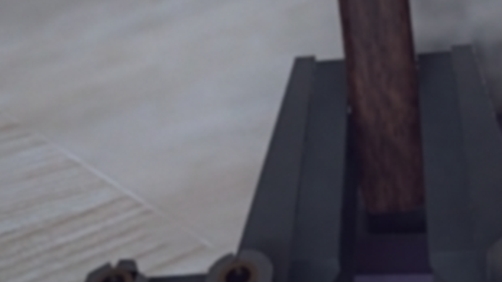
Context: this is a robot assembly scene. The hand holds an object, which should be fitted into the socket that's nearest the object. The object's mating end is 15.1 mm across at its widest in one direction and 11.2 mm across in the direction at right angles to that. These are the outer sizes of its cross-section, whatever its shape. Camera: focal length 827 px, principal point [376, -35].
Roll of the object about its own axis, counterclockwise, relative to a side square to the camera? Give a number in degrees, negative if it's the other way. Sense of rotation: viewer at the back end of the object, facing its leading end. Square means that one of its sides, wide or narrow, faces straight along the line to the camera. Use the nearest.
-1

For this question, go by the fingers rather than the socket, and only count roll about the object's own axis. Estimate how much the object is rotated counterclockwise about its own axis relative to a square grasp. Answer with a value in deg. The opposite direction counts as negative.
3

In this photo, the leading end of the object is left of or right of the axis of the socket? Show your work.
Leading end at [396, 203], socket at [402, 214]
Gap along the axis ≈ 6.0 mm
Pushed straight in, it lands at [398, 226]
Its miss has a component of 5.4 px left
Scale that way ≈ 4.46 px/mm
Offset = 5.4 / 4.46 = 1.2 mm
=> left

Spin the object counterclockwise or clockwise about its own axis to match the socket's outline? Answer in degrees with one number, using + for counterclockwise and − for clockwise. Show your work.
Across its leading end, its midline runs from [365, 206] to [426, 199]
Matched to the socket, that would run from [365, 203] to [427, 202]
So it's rolled about 7° counterclockwise
=> -7

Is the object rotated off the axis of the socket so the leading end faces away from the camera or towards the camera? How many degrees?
away, 2 degrees

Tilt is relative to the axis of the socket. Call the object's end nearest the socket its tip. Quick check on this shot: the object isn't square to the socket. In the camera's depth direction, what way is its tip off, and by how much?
Away from the camera, 2°

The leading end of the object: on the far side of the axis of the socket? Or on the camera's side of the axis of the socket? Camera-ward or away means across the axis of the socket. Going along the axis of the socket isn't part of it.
camera's side

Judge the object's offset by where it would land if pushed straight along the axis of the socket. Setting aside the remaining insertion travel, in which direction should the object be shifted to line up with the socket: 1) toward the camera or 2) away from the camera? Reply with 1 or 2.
2

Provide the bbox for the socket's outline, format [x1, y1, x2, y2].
[359, 195, 442, 234]

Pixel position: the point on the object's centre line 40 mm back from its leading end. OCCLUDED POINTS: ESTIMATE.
[378, 37]

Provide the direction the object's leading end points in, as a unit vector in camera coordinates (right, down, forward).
[0.10, 0.94, 0.34]
